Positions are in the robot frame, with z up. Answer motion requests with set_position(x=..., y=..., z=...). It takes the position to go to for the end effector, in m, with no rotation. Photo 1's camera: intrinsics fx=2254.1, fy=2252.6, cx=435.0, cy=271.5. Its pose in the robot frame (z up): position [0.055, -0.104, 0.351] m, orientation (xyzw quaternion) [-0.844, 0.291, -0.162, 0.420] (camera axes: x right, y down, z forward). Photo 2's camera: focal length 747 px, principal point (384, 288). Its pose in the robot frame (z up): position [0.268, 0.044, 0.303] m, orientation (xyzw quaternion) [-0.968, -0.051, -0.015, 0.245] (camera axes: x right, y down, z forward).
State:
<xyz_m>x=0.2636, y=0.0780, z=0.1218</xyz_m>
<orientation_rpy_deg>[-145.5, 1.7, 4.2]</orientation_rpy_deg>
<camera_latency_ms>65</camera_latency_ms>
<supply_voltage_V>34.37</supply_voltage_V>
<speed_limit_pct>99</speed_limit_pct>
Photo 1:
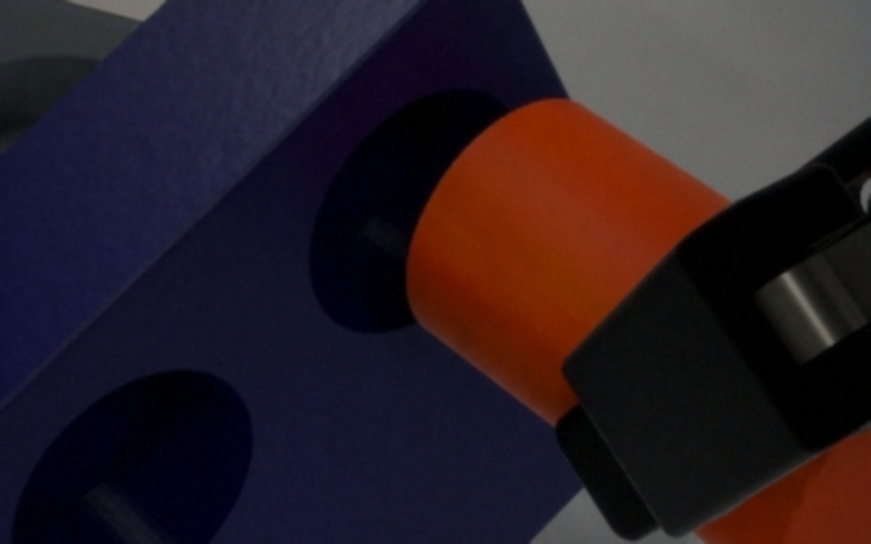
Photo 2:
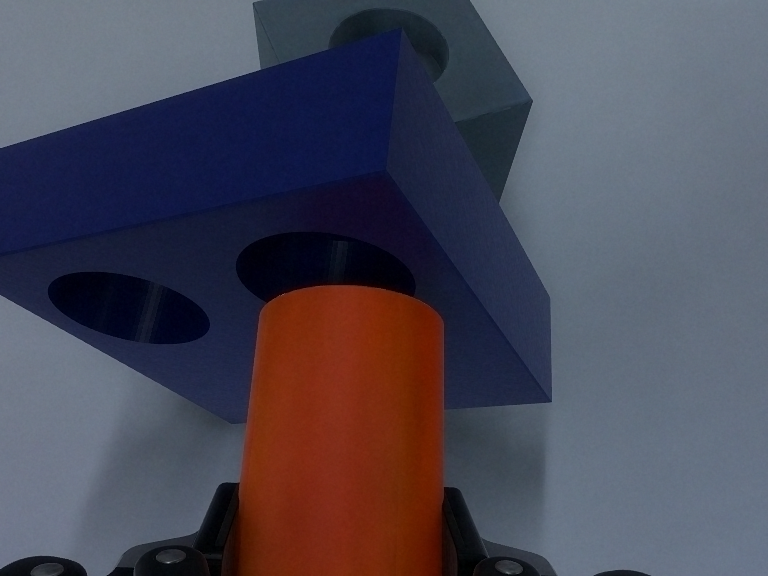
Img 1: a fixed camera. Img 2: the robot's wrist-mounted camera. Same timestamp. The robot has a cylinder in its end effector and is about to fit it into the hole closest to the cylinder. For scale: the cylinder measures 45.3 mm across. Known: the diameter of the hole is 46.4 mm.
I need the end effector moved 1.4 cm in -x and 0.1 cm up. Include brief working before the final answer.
Now at x=0.2636, y=0.0780, z=0.1218
Move by x=-0.0140, y=0.0000, z=0.0010
x: 0.2636 - 0.0140 = 0.2496
y: 0.0780 + 0.0000 = 0.0780
z: 0.1218 + 0.0010 = 0.1228
Answer: set_position(x=0.2496, y=0.0780, z=0.1228)
